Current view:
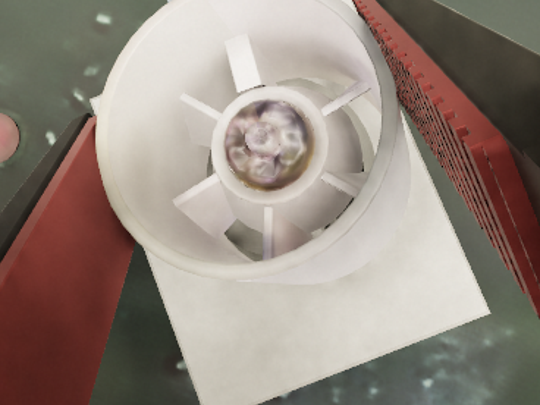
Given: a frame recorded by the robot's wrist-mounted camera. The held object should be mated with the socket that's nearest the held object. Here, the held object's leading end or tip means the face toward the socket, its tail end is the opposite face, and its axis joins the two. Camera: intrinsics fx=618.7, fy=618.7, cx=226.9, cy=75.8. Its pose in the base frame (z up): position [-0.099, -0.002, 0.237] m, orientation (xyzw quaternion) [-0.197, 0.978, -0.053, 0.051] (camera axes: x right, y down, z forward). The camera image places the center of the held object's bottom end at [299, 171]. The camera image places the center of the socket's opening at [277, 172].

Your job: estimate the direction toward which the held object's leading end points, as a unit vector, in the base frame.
[-0.31, 0.10, -0.95]
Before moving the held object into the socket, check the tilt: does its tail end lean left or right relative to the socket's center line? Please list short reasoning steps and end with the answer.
Leading end at [299, 171]
50 mm back along its center line: [242, 121]
If it were straight, that would be at [309, 179]
The difference has a component of 66.1 px left
At about 5.47 px/mm, that's 66.1 / 5.47 = 12.1 mm
Its tail end leans asin(12.1 / 50) = 14° that way, so its leading end points right
Answer: Left
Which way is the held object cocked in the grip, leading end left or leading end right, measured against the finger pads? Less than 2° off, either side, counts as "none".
none
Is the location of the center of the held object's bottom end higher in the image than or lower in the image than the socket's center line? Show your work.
Leading end at [299, 171], socket at [277, 172]
Gap along the axis ≈ 21.0 mm
Pushed straight in, it lands at [296, 169]
Its miss has a component of 2.9 px up in the image
Scale that way ≈ 3.45 px/mm
Offset = 2.9 / 3.45 = 0.8 mm
Answer: Higher
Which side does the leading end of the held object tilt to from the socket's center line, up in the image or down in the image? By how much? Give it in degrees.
Down, 12°
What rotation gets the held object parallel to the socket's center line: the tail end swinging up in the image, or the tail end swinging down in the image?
Down
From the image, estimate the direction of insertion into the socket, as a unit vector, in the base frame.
[0.00, 0.00, -1.00]
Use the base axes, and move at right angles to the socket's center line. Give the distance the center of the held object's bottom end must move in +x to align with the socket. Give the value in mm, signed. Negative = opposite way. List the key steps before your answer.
Move right ≈ -5.5 mm, along [-0.92, -0.39, 0.00]
Move down in the image ≈ 0.8 mm, along [-0.39, 0.92, 0.00]
x: -5.5 × -0.92 + 0.8 × -0.39 = 4.7 mm
Answer: 4.7
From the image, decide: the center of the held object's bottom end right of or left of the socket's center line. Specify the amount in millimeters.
Right, 5.5 mm
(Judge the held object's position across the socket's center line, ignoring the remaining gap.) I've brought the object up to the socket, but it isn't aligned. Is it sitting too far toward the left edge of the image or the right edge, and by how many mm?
The right edge, 5.5 mm
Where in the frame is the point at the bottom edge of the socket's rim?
[278, 272]
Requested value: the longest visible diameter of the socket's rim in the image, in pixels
199 px
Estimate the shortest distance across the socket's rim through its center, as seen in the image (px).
194 px
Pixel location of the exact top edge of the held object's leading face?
[302, 69]
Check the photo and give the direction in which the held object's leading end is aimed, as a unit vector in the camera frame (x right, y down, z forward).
[0.32, 0.32, 0.89]
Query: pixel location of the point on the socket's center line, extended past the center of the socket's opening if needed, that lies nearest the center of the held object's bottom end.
[278, 174]
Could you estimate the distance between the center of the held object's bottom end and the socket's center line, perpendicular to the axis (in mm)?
5.6 mm
